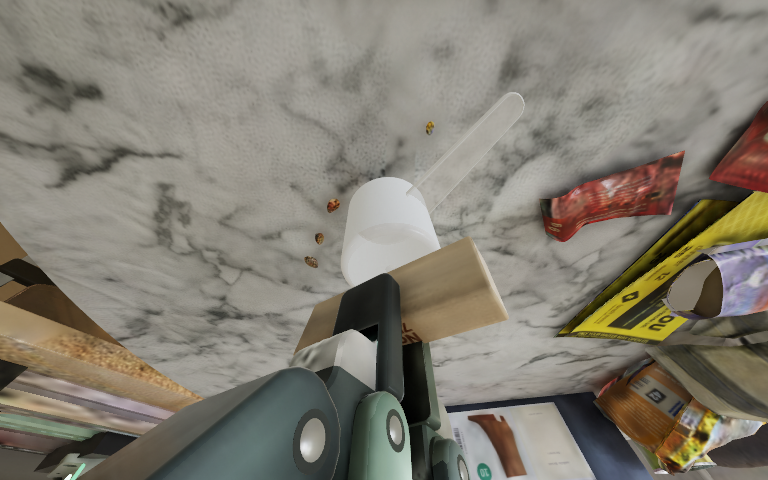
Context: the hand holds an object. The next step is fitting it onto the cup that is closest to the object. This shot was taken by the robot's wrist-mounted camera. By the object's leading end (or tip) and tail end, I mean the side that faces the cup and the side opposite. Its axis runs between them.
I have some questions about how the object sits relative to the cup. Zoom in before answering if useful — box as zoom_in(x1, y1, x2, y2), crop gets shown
zoom_in(290, 110, 570, 390)
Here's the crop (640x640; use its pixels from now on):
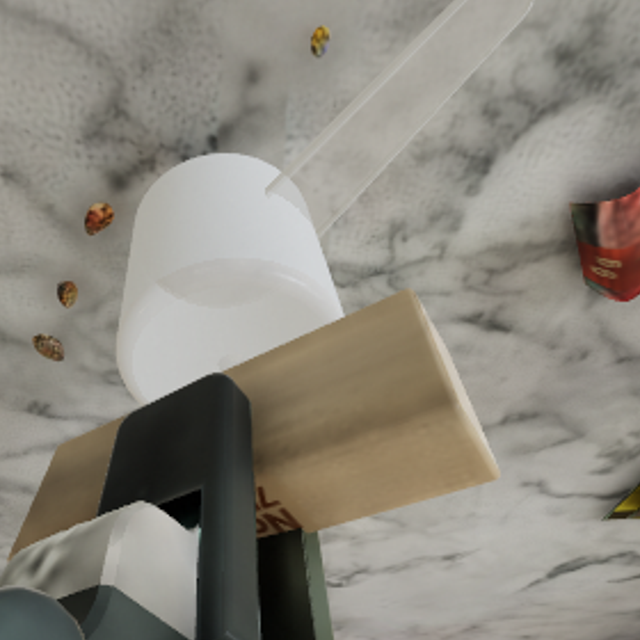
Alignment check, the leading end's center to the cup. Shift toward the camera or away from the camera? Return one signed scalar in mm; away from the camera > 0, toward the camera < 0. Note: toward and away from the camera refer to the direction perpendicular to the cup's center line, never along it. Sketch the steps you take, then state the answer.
Leading end at (228, 402), cup at (233, 366)
Gap along the axis ≈ 6.1 mm
Pushed straight on, it lands at (227, 378)
Its miss has a component of 10.7 px away from the camera
Scale that way ≈ 3.73 px/mm
Offset = 10.7 / 3.73 = 2.9 mm
=> -2.9
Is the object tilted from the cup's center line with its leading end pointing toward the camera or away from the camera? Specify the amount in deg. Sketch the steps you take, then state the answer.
Leading end at (228, 402)
10 mm back along its center line: (224, 445)
If it were straight, that would be at (231, 448)
The difference has a component of 2.6 px toward the camera
At about 3.74 px/mm, that's 2.6 / 3.74 = 0.7 mm
Its tail end leans asin(0.7 / 10) = 4° that way, so its leading end points away from the camera
=> away, 4°
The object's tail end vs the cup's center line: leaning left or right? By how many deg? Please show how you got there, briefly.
Leading end at (228, 402)
10 mm back along its center line: (224, 445)
If it were straight, that would be at (231, 448)
The difference has a component of 7.6 px left
At about 6.02 px/mm, that's 7.6 / 6.02 = 1.3 mm
Its tail end leans asin(1.3 / 10) = 7° that way, so its leading end points right
=> left, 7°
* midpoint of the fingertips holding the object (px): (215, 443)
